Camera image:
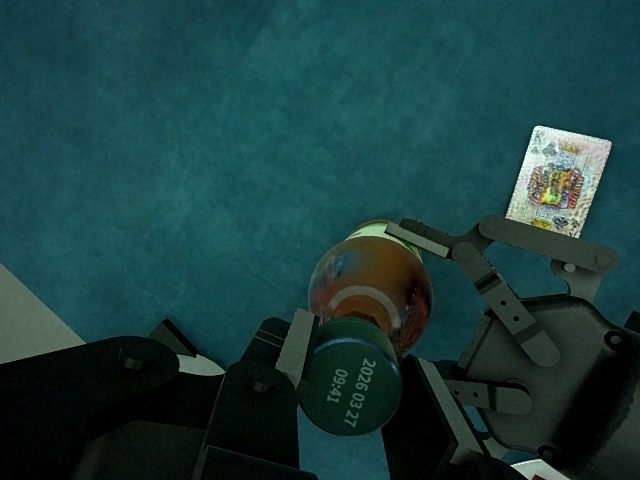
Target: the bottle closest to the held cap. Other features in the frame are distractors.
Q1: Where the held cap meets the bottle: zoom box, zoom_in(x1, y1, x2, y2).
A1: zoom_in(270, 290, 450, 470)
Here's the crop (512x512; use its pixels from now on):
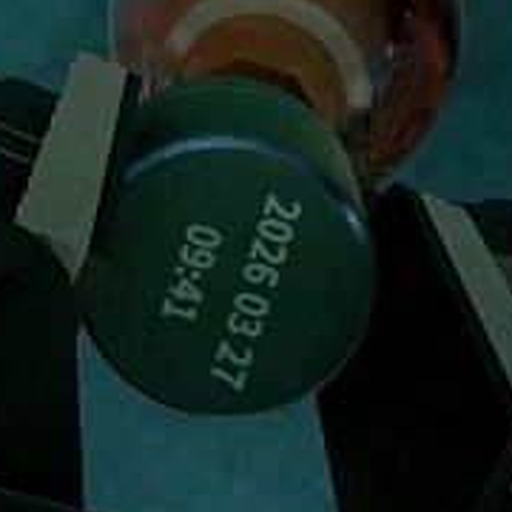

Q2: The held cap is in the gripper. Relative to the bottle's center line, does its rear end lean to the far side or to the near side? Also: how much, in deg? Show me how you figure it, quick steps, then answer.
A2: Leading end at (221, 205)
10 mm back along its center line: (222, 252)
If it were straight, that would be at (208, 251)
The difference has a component of 3.6 px to the near side
At about 9.6 px/mm, that's 3.6 / 9.6 = 0.4 mm
Its rear end leans asin(0.4 / 10) = 2° that way, so its leading end points to the far side
=> 2° to the near side

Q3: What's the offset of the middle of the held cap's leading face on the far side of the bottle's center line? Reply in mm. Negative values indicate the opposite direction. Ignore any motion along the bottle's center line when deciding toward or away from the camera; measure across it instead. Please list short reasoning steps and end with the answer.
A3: Leading end at (221, 205), bottle at (248, 131)
Gap along the axis ≈ 29.6 mm
Pushed straight on, it lands at (250, 106)
Its miss has a component of 23.9 px to the near side
Scale that way ≈ 7.05 px/mm
Offset = 23.9 / 7.05 = 3.4 mm
=> -3.4

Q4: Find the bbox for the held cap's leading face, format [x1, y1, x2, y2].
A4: [88, 75, 357, 331]

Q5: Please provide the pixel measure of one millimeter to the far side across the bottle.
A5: 7.0

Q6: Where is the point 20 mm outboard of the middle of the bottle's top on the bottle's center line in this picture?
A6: (230, 196)

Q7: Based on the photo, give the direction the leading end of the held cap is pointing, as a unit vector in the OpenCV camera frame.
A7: [0.07, -0.11, 0.99]
